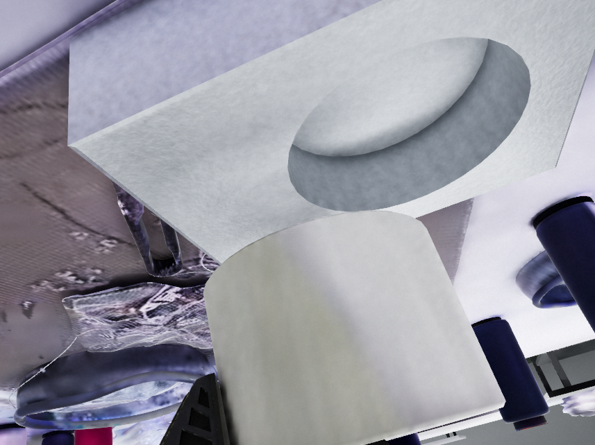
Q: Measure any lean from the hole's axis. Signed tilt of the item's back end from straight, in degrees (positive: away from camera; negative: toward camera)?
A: +2°

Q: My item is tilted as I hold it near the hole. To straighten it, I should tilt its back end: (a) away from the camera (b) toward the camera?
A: b

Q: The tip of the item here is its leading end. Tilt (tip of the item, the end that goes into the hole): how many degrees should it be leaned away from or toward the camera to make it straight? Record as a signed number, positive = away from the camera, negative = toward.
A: 2°

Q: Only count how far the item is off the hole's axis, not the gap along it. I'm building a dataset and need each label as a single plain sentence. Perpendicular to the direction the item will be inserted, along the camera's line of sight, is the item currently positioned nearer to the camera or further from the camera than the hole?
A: It is positioned further from the camera.

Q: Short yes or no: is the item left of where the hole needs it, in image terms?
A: Yes

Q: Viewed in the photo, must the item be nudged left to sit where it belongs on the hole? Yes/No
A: No
